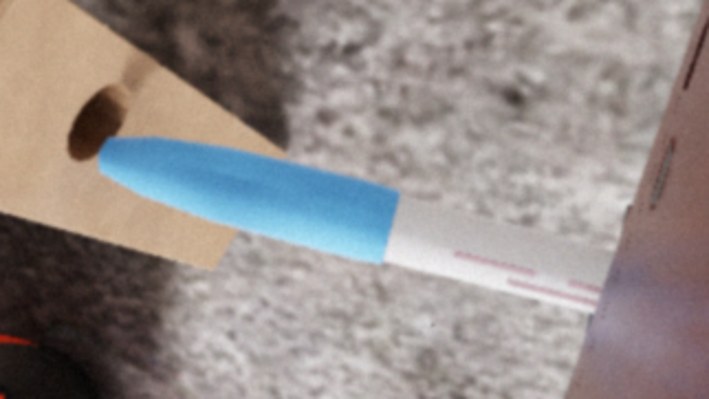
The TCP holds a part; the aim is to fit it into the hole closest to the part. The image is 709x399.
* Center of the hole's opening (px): (99, 122)
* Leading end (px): (98, 153)
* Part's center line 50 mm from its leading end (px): (400, 230)
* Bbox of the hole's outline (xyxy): [67, 82, 130, 161]
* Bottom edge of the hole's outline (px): (73, 160)
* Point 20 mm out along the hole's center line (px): (202, 184)
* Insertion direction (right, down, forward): [-0.86, -0.50, 0.10]
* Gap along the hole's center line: 1.7 mm
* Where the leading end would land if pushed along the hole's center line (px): (89, 147)
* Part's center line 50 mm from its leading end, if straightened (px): (358, 310)
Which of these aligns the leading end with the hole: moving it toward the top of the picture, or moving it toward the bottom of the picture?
Up
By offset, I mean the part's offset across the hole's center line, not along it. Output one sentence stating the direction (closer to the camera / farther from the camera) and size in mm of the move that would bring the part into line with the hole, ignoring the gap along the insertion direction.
Move it 2.1 mm closer to the camera.
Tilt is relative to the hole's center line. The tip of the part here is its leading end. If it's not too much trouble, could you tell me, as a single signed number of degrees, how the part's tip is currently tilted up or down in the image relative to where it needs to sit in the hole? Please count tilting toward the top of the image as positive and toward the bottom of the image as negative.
-17°
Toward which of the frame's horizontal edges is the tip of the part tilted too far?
Toward the bottom edge
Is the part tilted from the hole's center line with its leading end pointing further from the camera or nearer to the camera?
Nearer
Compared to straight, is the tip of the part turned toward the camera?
Yes
